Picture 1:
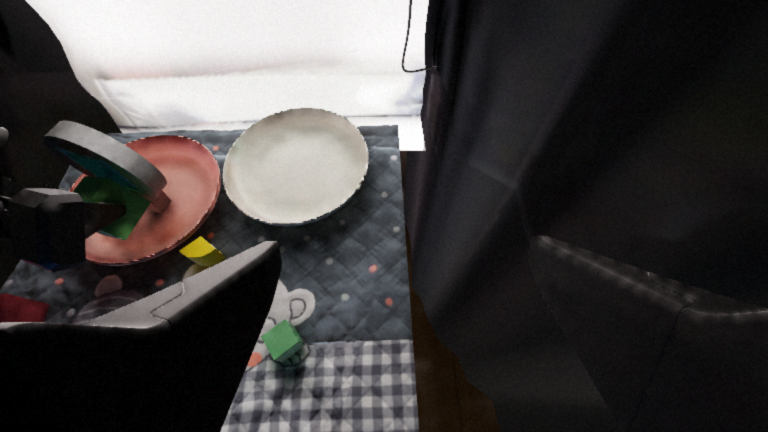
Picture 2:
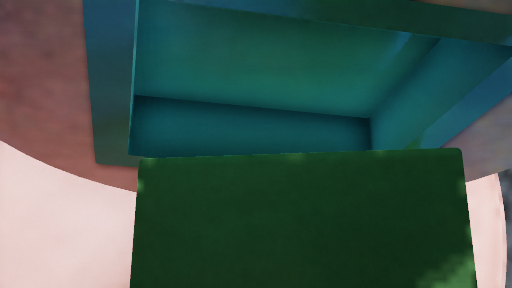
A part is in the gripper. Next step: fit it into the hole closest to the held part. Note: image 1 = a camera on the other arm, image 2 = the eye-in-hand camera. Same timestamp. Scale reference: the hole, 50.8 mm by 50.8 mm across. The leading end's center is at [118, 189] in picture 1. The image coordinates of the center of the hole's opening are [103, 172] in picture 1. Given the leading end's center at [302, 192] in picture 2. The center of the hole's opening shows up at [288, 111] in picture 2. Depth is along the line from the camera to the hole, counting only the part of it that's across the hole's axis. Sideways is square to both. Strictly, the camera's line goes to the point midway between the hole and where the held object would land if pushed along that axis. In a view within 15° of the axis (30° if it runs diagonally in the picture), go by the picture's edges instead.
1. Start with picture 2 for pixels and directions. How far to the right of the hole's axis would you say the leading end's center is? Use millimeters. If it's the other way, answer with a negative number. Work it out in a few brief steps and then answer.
Leading end at [302, 192], hole at [288, 111]
Gap along the axis ≈ 6.9 mm
Pushed straight in, it lands at [301, 159]
Its miss has a component of 11.7 px right
Scale that way ≈ 5.56 px/mm
Offset = 11.7 / 5.56 = 2.1 mm
Final answer: +2.1
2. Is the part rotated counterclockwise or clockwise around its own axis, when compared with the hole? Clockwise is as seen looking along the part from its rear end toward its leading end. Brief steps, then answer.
Across its leading end, its midline runs from [176, 195] to [435, 188]
Matched to the hole, that would run from [173, 184] to [421, 199]
So it's rolled about 20° counterclockwise
Final answer: Counterclockwise
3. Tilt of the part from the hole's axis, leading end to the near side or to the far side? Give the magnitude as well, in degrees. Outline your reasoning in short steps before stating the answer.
If it were straight, the part would be seen about 72° from end-on
It's seen about 75° from end-on
Its rear end leans 75 - 72 = 3° to the far side, so its leading end points to the near side
Final answer: Near side, 3 deg
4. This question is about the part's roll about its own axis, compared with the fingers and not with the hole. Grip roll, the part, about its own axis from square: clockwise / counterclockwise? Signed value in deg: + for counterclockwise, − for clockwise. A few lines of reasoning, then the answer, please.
Across its leading end, its midline runs from [176, 195] to [435, 188]
Square in the fingers, that would run from [173, 190] to [430, 194]
So it's rolled about 10° counterclockwise
Final answer: +10
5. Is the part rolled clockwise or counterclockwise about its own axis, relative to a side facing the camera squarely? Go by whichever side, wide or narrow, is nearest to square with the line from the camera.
Counterclockwise
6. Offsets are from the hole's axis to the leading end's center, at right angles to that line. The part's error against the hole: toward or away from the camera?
Away
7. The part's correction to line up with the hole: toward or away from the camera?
Toward
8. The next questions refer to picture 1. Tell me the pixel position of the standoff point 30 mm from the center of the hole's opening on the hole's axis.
[83, 194]
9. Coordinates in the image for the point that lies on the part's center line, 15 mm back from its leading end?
[110, 200]
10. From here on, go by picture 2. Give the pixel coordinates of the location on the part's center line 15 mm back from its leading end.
[304, 271]
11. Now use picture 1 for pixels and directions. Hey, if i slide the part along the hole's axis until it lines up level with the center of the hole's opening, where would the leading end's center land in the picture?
[122, 184]
